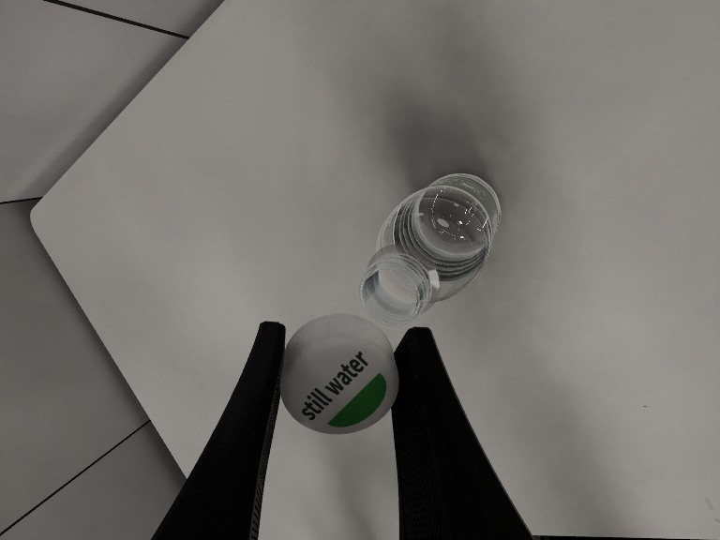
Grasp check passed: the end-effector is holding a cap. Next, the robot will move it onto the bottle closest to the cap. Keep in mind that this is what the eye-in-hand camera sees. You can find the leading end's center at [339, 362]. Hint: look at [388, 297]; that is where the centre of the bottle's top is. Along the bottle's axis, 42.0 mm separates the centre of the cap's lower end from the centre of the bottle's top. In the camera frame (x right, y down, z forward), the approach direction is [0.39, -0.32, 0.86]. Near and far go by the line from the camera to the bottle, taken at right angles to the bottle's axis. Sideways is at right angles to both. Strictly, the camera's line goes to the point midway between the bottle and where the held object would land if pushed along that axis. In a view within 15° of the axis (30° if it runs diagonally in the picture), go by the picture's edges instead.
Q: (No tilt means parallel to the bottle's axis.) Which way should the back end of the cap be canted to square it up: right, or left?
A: It should be canted left.
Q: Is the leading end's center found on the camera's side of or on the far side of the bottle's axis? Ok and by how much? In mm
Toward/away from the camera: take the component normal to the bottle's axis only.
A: far side, 2.4 mm
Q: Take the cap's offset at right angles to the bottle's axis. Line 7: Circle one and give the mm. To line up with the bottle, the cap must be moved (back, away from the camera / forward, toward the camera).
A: Forward, toward the camera, 2.4 mm
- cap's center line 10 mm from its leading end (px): [340, 384]
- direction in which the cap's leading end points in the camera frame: [-0.08, -0.35, 0.93]
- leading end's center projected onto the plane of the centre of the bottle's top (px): [387, 303]
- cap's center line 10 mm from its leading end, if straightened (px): [322, 382]
